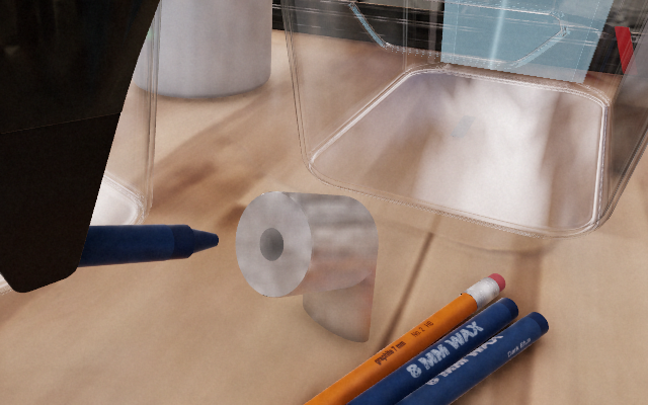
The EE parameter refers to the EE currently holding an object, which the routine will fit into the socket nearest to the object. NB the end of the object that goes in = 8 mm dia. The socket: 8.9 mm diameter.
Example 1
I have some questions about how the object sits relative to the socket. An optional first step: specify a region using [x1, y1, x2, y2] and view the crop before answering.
[120, 110, 360, 350]
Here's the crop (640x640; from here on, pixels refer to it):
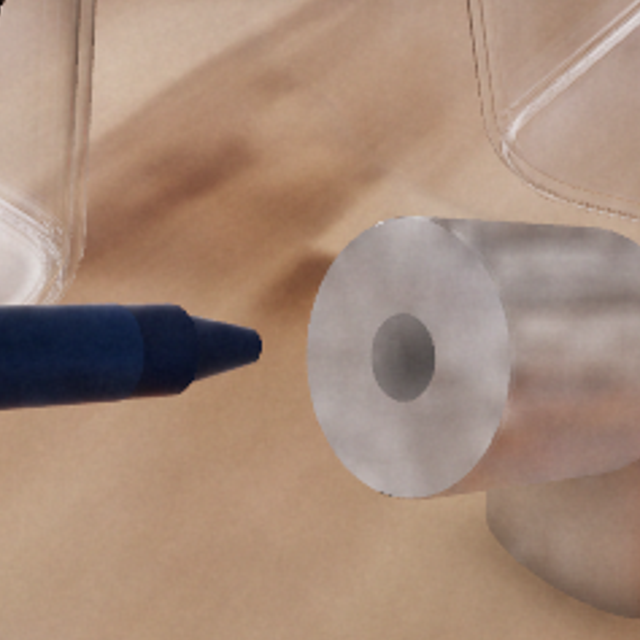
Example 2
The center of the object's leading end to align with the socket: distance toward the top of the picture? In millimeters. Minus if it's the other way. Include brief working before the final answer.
Leading end at [253, 345], socket at [402, 357]
Gap along the axis ≈ 19.8 mm
Pushed straight in, it lands at [403, 341]
Its miss has a component of 16.2 px toward the top of the picture
Scale that way ≈ 9.9 px/mm
Offset = 16.2 / 9.9 = 1.6 mm
So: -1.6
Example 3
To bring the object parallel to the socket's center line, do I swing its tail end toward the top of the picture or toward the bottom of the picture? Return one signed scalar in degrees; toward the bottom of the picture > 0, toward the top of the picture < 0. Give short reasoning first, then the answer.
Leading end at [253, 345]
20 mm back along its center line: [61, 355]
If it were straight, that would be at [63, 351]
The difference has a component of 3.3 px toward the bottom of the picture
At about 12.37 px/mm, that's 3.3 / 12.37 = 0.3 mm
Its tail end leans asin(0.3 / 20) = 1° that way, so its leading end points toward the top of the picture
So: -1
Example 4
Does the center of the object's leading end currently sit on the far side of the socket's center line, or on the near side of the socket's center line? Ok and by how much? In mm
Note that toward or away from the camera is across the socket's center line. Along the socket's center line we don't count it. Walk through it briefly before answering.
Leading end at [253, 345], socket at [402, 357]
Gap along the axis ≈ 19.8 mm
Pushed straight in, it lands at [403, 341]
Its miss has a component of 1.4 px to the near side
Scale that way ≈ 7.2 px/mm
Offset = 1.4 / 7.2 = 0.2 mm
So: 0.2 mm to the near side
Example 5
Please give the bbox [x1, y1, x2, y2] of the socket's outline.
[371, 313, 435, 401]
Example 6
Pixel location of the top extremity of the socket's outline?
[401, 313]
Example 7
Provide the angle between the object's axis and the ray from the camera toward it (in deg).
50
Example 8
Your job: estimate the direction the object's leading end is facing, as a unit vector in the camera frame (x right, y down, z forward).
[0.63, 0.01, 0.78]
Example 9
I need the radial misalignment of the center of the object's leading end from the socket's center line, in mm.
1.6
